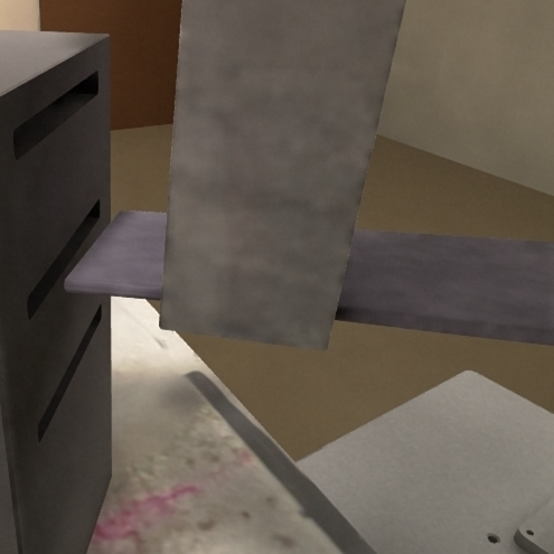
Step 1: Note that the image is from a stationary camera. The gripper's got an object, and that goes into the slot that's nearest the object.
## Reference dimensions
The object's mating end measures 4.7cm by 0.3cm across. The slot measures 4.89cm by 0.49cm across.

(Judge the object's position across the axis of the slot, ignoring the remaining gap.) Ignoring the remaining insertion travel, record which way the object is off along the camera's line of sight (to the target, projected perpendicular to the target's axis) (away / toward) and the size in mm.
Toward, 1.3 mm

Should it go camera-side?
No.

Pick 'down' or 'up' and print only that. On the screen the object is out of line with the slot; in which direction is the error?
up

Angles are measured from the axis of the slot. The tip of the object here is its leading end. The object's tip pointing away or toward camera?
toward

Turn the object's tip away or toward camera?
away

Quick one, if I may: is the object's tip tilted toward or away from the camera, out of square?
Toward
